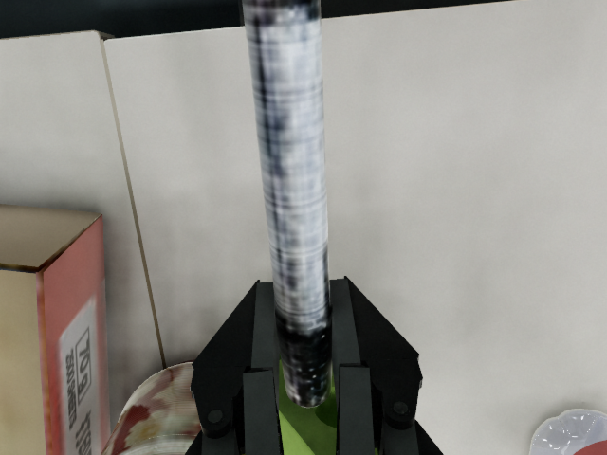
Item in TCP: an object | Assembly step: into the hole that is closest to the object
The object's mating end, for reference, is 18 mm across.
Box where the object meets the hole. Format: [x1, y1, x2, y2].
[190, 225, 420, 455]
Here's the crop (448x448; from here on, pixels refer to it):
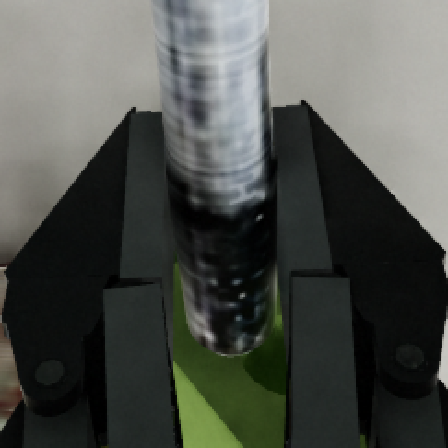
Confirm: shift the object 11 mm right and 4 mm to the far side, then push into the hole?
Not yet. Tilt the object's rear end 8° right and 2° to the far side, pivoting on its leading end. Then make that move, and slide it straight in.
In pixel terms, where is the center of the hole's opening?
(287, 354)
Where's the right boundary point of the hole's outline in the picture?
(335, 364)
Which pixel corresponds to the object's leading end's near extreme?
(225, 360)
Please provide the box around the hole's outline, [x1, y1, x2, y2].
[239, 315, 334, 395]
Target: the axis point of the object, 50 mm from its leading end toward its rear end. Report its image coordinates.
(218, 123)
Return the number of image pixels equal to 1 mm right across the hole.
5.1
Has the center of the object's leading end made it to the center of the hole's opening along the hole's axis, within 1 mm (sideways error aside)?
no
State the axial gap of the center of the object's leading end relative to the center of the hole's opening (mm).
9 mm
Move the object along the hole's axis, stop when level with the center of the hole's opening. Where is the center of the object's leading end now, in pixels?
(227, 359)
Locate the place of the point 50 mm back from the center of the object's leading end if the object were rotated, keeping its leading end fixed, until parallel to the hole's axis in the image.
(264, 121)
